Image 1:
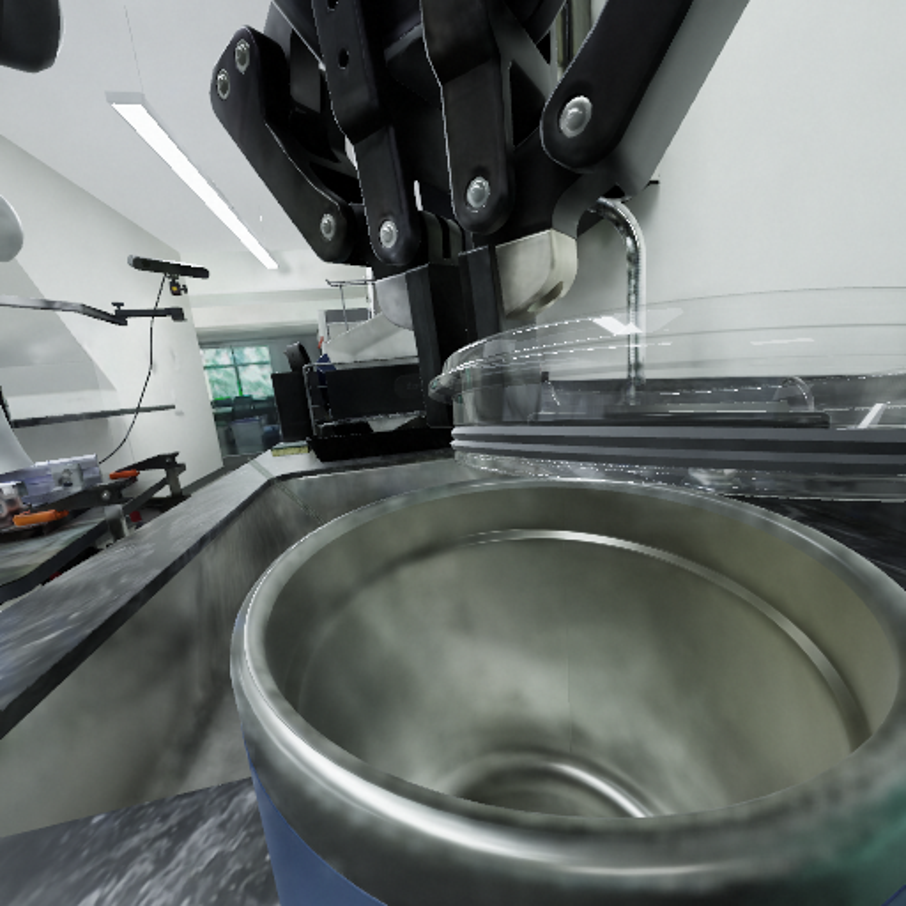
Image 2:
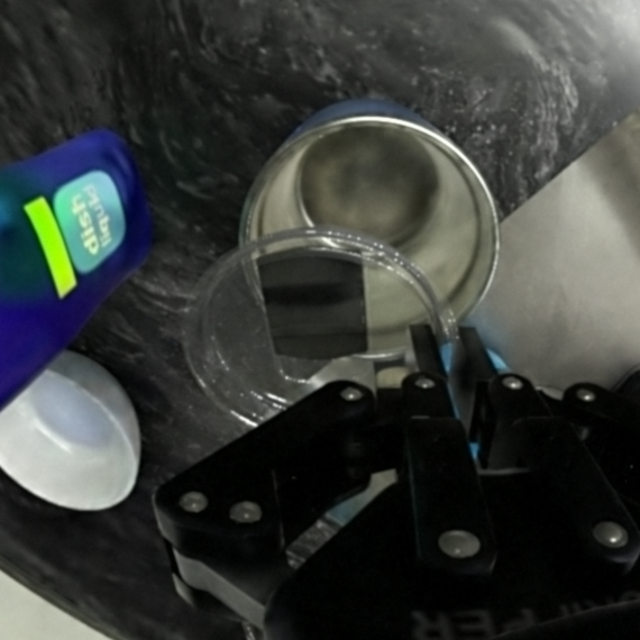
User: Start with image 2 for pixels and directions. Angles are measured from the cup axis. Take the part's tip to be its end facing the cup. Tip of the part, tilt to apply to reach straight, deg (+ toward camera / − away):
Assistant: -10°
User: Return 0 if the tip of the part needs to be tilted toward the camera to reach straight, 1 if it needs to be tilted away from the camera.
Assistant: 1
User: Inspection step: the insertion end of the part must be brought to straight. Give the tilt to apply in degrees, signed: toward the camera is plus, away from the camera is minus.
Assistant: -10°
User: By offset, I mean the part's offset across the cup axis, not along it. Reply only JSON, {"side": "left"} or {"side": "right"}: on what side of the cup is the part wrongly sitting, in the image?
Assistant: {"side": "left"}
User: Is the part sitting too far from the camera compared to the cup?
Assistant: Yes
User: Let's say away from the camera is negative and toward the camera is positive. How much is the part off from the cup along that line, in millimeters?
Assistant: -26.6 mm
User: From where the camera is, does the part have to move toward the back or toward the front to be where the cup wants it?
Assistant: front
